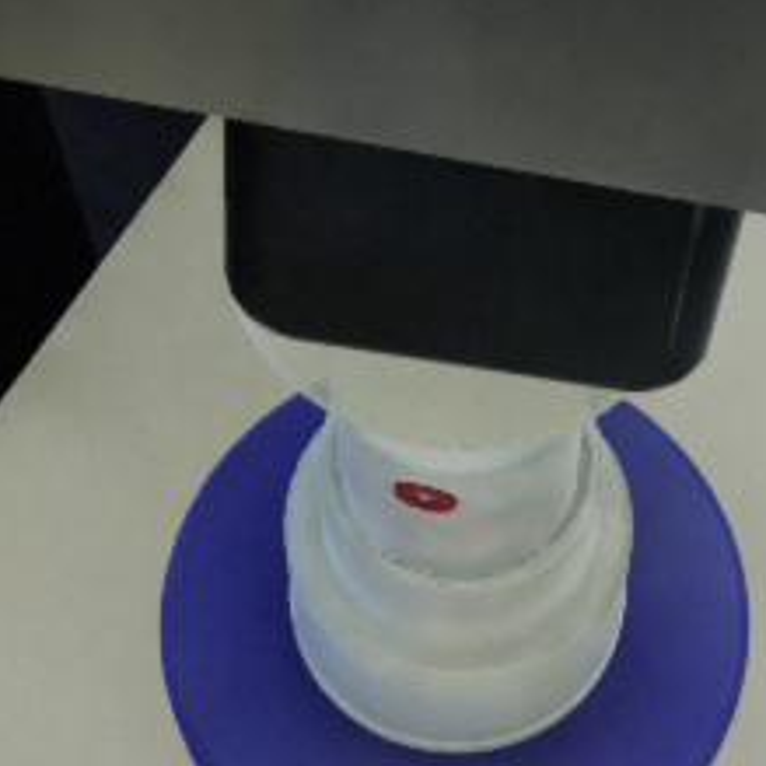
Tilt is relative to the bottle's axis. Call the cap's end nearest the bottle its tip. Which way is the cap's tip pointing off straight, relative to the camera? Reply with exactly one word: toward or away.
toward
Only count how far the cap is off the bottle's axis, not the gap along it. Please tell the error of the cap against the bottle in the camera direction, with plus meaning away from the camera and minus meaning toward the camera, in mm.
-6.3 mm
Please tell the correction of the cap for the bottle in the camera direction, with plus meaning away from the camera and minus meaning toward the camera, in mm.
+6.3 mm
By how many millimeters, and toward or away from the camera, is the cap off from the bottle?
6.3 mm toward the camera.
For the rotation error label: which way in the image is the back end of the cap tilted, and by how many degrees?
Right, 6.2°
